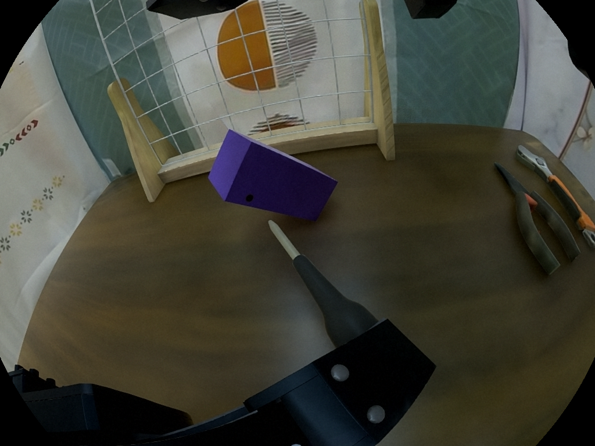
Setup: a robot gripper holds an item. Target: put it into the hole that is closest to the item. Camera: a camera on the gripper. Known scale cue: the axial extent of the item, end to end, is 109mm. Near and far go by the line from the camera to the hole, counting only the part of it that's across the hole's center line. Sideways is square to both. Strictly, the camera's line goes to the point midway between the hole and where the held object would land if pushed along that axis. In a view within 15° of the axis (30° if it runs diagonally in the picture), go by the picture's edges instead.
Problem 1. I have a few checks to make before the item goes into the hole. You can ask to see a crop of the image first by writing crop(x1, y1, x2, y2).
crop(200, 170, 300, 270)
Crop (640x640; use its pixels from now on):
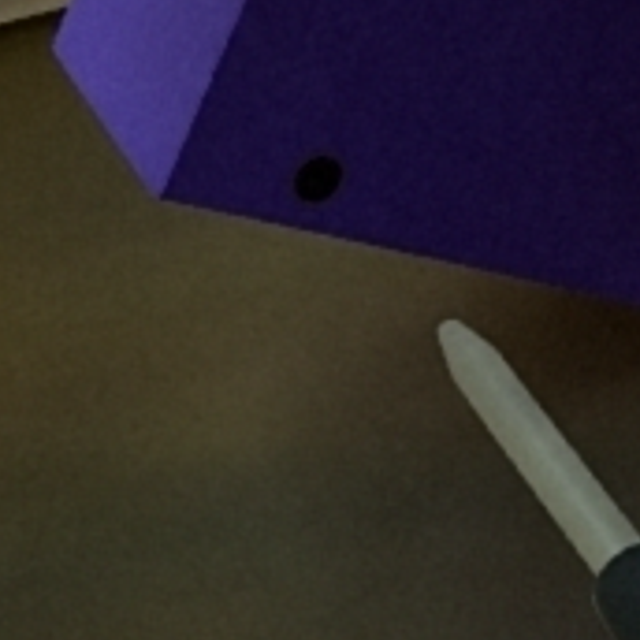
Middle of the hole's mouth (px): (318, 179)
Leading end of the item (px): (449, 329)
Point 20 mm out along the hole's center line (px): (402, 270)
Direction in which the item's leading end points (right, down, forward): [-0.50, -0.56, 0.66]
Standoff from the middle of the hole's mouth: 28.4 mm
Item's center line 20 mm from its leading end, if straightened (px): (562, 450)
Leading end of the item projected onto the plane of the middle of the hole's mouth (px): (324, 194)
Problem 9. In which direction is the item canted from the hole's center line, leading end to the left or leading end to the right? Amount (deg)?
Right, 4°
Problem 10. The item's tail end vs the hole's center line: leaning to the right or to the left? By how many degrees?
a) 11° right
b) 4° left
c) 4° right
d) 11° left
b
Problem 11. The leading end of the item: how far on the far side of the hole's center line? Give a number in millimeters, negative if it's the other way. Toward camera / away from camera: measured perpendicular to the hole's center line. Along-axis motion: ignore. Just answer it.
2.1
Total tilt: 5°
